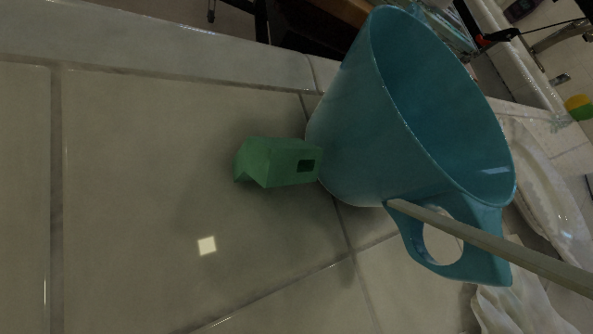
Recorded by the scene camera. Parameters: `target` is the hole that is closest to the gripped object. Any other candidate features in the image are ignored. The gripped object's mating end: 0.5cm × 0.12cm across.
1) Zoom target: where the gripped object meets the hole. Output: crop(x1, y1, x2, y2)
crop(240, 74, 500, 334)
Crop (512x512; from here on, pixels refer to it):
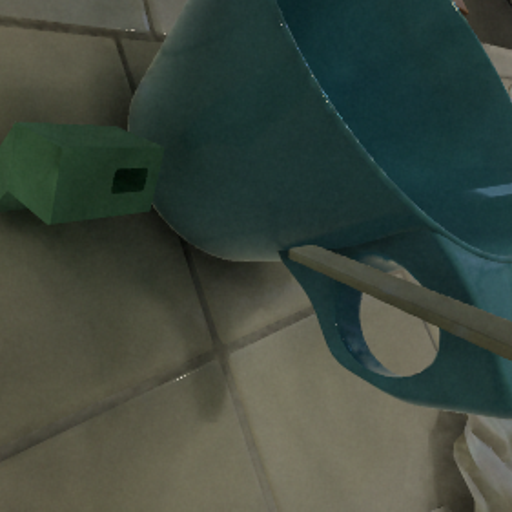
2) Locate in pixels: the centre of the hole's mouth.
x=130, y=180
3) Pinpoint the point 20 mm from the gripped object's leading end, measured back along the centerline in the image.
x=450, y=315
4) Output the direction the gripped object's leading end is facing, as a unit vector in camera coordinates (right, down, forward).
[-0.28, -0.15, 0.95]
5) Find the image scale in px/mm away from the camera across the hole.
3.5
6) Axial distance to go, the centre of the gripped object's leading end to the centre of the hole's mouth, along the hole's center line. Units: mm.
34.5 mm
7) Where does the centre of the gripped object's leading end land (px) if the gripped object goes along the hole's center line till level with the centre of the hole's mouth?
x=138, y=168
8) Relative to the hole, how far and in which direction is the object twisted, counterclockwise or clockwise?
It's twisted 9° counterclockwise.
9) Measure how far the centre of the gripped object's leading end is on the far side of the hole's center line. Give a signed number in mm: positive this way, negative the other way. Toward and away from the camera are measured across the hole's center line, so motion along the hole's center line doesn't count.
0.5
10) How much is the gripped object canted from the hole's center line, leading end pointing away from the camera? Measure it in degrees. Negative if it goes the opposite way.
26
